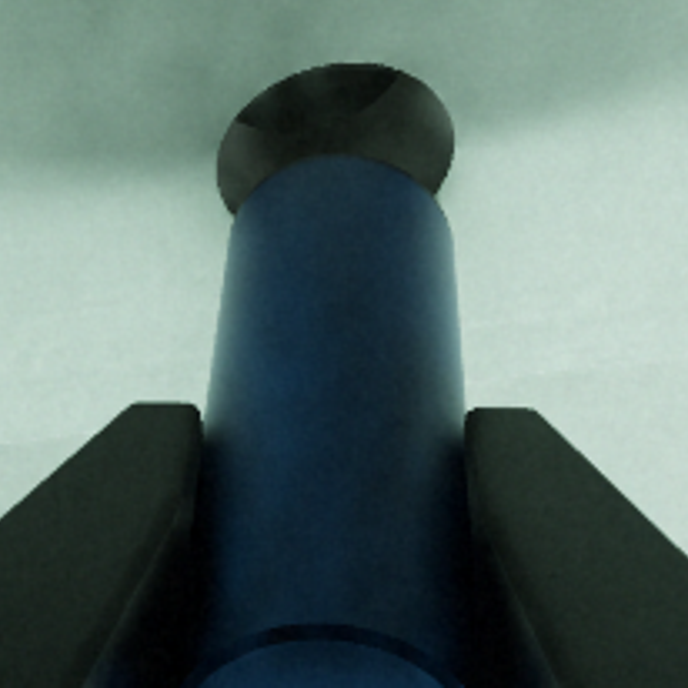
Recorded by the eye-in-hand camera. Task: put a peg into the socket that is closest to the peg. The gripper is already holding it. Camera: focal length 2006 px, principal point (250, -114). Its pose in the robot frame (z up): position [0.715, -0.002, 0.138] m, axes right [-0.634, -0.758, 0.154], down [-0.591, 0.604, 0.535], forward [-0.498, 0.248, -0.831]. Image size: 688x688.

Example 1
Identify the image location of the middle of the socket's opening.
(336, 160)

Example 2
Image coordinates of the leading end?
(341, 251)

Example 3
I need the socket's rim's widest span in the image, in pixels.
241 px

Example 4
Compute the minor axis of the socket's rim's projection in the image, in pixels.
179 px

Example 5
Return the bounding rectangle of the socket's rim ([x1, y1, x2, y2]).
[218, 63, 453, 250]

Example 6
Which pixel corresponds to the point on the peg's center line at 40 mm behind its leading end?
(328, 635)

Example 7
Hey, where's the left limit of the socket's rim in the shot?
(219, 193)

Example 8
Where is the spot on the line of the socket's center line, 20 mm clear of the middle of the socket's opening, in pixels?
(396, 364)

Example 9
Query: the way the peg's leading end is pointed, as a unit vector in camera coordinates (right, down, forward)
[0.06, -0.33, 0.94]

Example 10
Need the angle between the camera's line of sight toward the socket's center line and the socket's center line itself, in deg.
42°

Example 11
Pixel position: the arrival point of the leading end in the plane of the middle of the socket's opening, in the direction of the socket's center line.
(328, 204)

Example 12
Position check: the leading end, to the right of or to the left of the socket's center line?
Left

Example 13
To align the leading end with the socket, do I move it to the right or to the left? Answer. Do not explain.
Right

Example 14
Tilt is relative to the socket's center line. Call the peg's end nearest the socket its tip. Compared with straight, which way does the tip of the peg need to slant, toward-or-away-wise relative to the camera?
Toward the camera

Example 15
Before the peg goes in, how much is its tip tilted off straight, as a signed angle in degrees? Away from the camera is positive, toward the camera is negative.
+16°

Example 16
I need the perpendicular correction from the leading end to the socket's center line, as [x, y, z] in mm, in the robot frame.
[2.8, -3.1, 0.0]

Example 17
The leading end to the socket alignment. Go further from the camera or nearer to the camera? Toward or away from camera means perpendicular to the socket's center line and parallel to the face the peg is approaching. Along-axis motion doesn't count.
Nearer

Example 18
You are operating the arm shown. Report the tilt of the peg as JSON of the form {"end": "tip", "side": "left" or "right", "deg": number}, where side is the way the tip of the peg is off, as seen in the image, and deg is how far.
{"end": "tip", "side": "right", "deg": 8}

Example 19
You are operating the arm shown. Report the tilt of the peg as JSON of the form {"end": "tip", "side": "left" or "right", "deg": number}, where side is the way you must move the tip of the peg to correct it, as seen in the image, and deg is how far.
{"end": "tip", "side": "left", "deg": 8}

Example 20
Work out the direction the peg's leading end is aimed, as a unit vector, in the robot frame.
[-0.31, -0.01, -0.95]

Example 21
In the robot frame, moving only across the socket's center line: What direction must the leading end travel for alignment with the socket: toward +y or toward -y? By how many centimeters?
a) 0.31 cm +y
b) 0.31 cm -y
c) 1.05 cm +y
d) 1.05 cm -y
b
